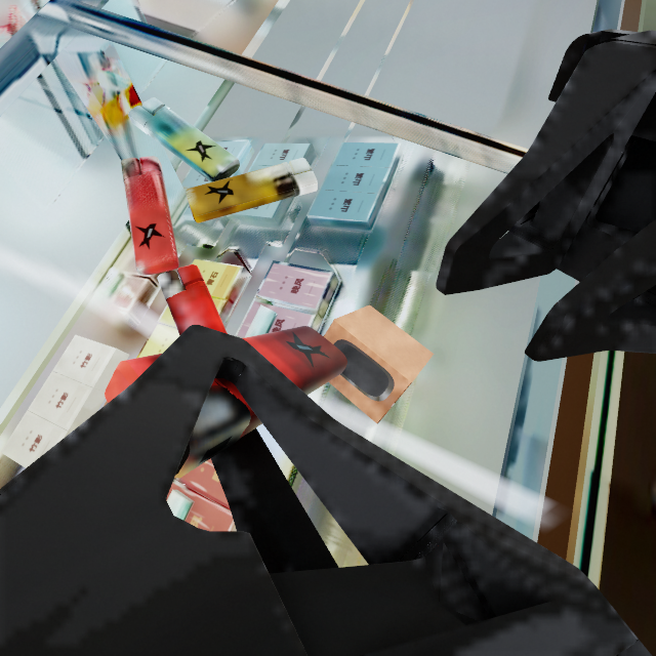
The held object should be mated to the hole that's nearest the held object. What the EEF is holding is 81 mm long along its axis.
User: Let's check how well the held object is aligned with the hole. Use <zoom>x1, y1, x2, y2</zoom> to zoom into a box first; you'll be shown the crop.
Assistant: <zoom>80, 100, 460, 480</zoom>
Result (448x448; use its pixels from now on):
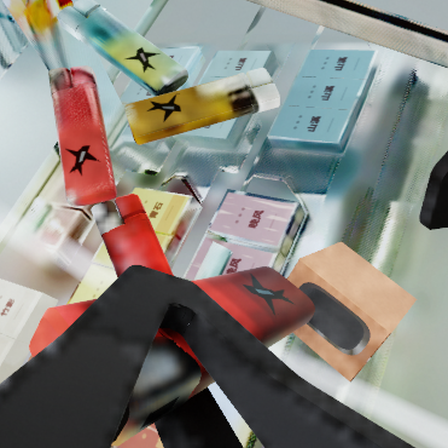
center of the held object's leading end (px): x=285, y=294
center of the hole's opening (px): x=329, y=318
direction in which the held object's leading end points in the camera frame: [0.37, -0.09, 0.93]
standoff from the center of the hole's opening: 0.0148 m
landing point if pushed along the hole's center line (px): x=304, y=283
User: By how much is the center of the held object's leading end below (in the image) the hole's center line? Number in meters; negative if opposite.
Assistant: -0.0113
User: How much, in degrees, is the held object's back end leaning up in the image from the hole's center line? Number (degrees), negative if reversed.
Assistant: 7
